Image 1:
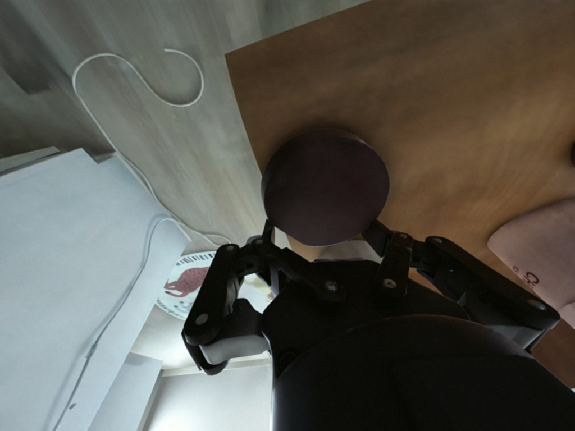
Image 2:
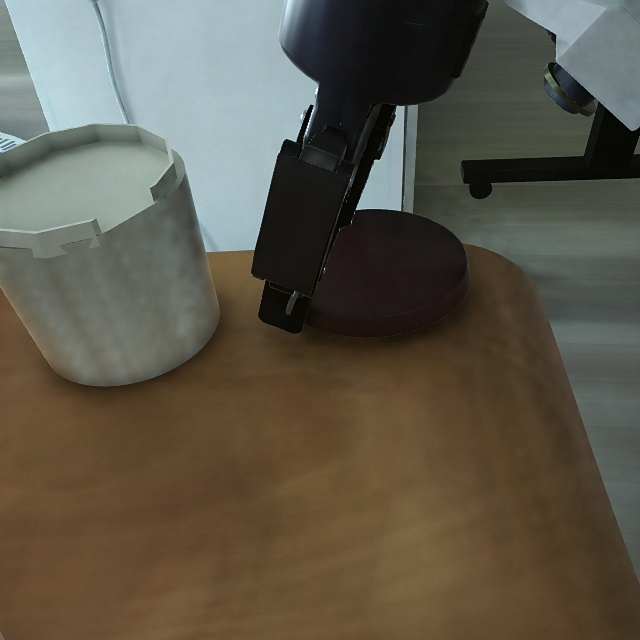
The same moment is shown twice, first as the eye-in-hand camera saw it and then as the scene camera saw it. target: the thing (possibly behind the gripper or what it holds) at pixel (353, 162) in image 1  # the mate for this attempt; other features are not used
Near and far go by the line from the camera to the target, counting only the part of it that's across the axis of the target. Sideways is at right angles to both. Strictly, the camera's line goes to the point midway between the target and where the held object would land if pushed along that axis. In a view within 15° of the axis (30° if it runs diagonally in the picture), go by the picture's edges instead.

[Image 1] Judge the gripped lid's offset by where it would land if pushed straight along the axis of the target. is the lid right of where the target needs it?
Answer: no

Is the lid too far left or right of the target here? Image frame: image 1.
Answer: left

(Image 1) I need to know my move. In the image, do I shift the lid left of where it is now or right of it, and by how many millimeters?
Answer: Right of it, 34.8 mm

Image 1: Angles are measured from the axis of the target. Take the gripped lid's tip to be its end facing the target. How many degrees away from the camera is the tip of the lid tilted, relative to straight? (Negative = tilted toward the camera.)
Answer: -2°

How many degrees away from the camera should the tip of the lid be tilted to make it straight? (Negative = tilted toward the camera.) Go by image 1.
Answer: 2°

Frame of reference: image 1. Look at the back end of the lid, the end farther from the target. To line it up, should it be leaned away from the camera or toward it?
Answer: Toward it

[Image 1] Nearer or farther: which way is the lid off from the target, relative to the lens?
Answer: Farther
